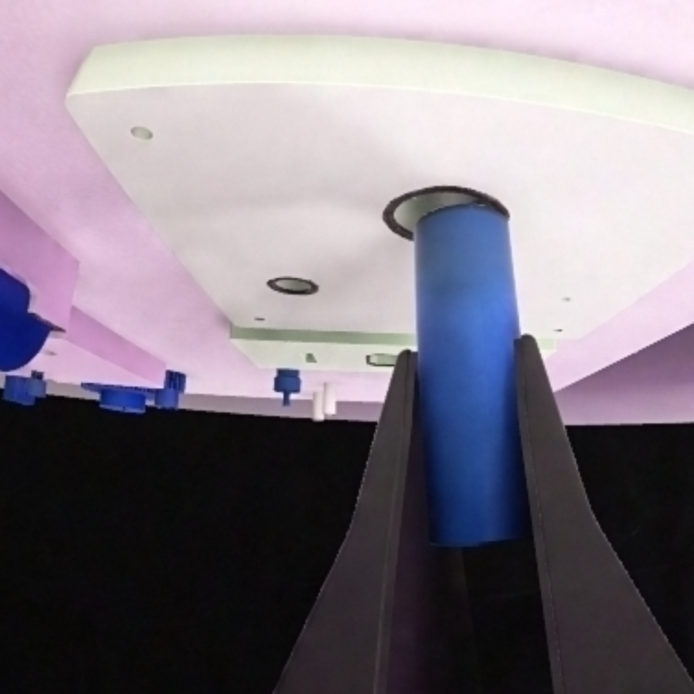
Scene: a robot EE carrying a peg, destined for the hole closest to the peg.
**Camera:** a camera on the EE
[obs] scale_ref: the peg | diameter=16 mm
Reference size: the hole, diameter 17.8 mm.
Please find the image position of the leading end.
[461, 227]
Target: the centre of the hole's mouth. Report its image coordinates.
[445, 218]
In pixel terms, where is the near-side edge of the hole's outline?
[445, 192]
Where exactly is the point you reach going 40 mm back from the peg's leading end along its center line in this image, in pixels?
[479, 473]
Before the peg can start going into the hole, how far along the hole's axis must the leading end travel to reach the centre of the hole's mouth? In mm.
2.7 mm
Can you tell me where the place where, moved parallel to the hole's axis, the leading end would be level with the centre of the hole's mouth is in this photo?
[461, 213]
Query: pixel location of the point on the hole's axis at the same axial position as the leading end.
[445, 232]
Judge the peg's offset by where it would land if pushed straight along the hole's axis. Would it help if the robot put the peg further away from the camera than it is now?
Yes
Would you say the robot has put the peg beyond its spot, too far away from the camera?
No
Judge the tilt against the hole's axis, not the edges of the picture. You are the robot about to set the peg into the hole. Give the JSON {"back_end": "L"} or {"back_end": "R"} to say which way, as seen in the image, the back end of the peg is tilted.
{"back_end": "R"}
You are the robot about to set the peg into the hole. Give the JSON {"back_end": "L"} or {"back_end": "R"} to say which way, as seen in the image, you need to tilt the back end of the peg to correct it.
{"back_end": "L"}
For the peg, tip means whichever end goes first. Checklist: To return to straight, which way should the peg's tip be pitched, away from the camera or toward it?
The tip should be pitched 4° toward the camera.
